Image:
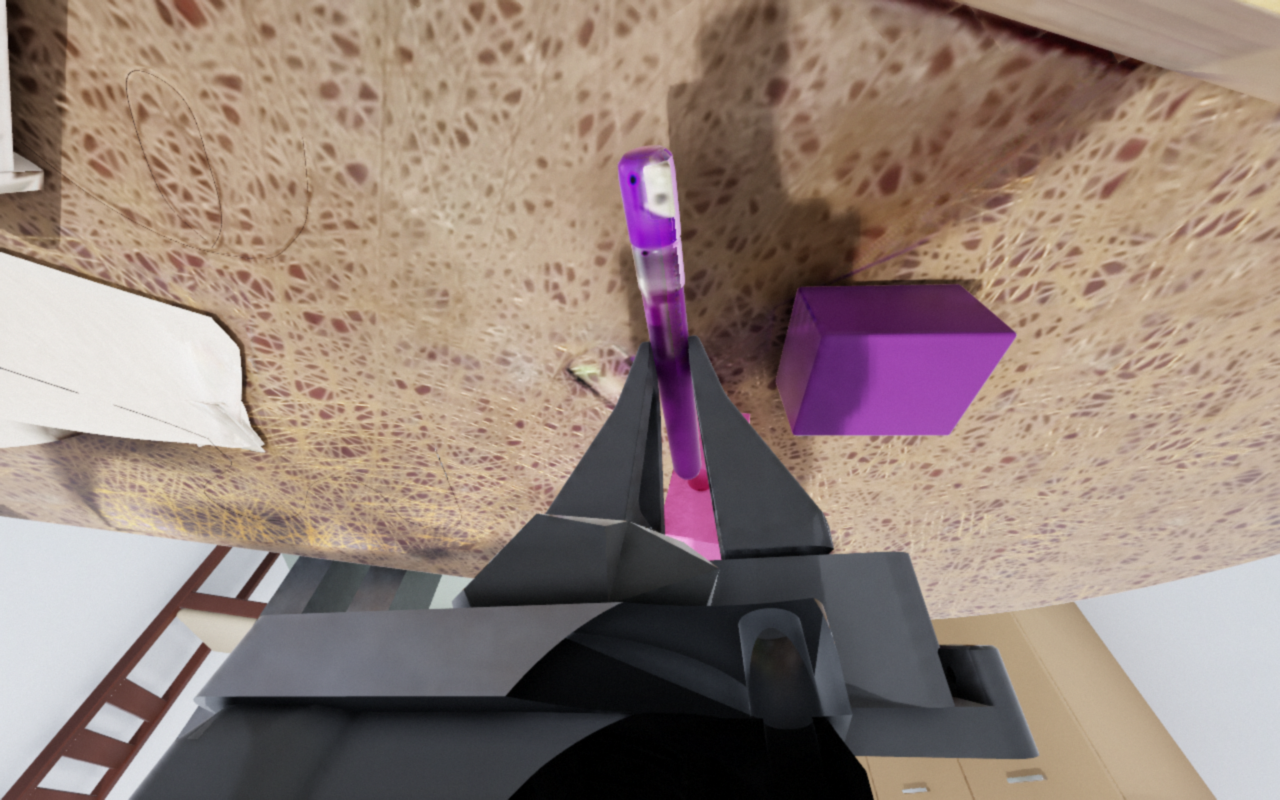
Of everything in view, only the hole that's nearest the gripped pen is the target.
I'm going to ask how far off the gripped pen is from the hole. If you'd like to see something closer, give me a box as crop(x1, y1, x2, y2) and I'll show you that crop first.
crop(580, 370, 810, 600)
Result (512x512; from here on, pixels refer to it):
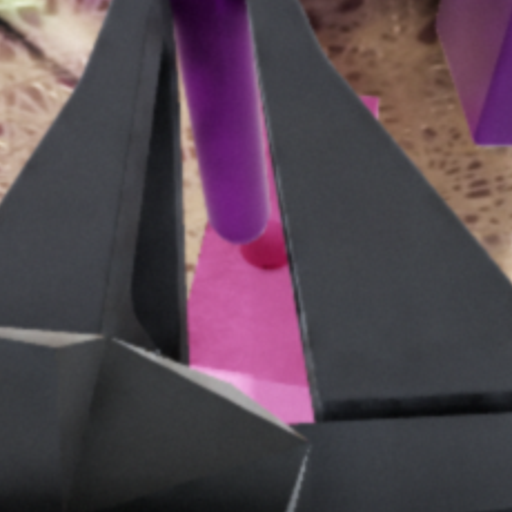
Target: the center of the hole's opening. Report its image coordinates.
[269, 244]
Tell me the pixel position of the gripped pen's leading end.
[240, 222]
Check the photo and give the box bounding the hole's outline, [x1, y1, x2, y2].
[239, 220, 299, 269]
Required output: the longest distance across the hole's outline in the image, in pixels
60
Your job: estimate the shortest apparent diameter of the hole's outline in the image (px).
49
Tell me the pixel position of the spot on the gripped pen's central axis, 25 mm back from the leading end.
[229, 147]
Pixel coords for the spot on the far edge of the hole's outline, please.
[265, 220]
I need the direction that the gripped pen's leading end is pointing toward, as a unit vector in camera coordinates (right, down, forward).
[0.16, 0.70, 0.70]
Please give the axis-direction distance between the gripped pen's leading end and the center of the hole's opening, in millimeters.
31
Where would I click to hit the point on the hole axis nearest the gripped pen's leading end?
[260, 160]
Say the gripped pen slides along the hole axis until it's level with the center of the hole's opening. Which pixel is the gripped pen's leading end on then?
[251, 305]
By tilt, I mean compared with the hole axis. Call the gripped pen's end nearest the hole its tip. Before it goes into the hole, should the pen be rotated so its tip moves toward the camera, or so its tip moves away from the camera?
It should be rotated so its tip moves toward the camera.
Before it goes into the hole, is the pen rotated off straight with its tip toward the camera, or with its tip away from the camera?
It's rotated with its tip away from the camera.
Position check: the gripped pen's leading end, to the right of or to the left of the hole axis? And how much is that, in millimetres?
6 mm left
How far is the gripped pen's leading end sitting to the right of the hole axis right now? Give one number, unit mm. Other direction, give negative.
-6
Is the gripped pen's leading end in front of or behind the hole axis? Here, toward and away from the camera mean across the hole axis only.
in front
